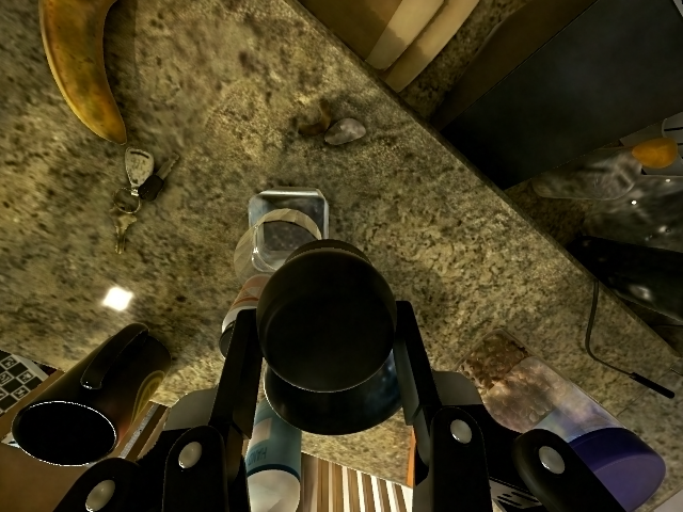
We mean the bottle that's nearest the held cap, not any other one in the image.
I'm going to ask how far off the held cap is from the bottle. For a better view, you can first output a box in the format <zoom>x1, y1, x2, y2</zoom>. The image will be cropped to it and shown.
<zoom>180, 160, 440, 420</zoom>
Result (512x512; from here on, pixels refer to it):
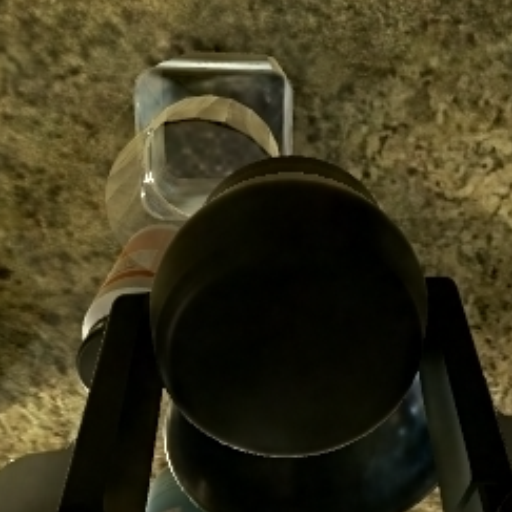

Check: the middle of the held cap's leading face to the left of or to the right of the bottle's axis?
right

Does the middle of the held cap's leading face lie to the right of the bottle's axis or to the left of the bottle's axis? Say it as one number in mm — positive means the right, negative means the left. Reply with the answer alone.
23
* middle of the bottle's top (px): [197, 207]
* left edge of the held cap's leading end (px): [193, 242]
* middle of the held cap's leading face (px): [291, 248]
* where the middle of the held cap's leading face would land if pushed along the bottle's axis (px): [289, 238]

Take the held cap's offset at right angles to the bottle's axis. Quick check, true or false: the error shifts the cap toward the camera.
False

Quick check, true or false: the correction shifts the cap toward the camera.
True

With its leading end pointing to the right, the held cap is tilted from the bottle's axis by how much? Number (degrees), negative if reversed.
4.4

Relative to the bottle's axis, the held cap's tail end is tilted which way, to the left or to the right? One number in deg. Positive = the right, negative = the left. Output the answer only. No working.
-4.4
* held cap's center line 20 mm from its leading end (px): [291, 290]
